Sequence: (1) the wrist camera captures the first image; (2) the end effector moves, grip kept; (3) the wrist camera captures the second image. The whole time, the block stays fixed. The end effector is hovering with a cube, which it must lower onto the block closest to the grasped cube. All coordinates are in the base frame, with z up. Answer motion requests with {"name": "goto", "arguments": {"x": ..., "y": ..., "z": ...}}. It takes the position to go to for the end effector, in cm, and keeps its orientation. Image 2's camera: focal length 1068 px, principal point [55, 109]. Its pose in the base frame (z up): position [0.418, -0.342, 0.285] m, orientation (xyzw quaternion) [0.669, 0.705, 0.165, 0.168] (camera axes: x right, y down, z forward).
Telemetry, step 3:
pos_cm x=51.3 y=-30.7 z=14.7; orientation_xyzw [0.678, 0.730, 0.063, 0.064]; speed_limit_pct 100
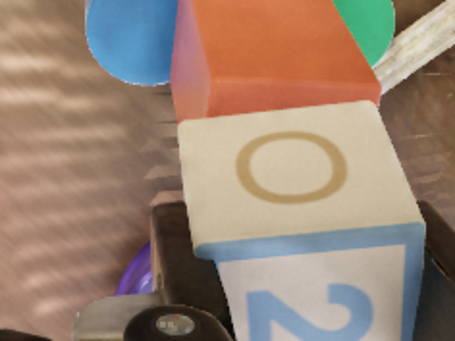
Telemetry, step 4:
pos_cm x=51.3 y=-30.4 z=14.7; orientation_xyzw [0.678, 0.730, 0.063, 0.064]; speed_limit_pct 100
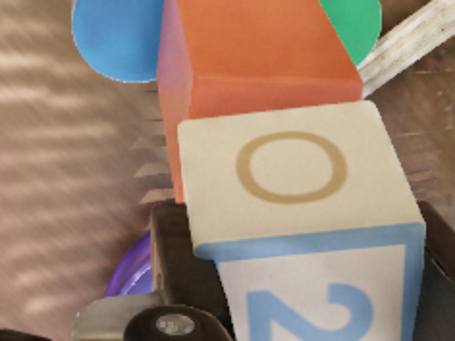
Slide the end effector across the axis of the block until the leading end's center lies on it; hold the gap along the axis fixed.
{"name": "goto", "arguments": {"x": 51.6, "y": -30.3, "z": 14.7}}

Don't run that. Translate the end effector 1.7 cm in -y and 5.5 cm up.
{"name": "goto", "arguments": {"x": 51.3, "y": -32.1, "z": 20.2}}

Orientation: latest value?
[0.678, 0.730, 0.063, 0.064]

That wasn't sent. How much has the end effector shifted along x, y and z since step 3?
x=0.0 y=0.3 z=0.0
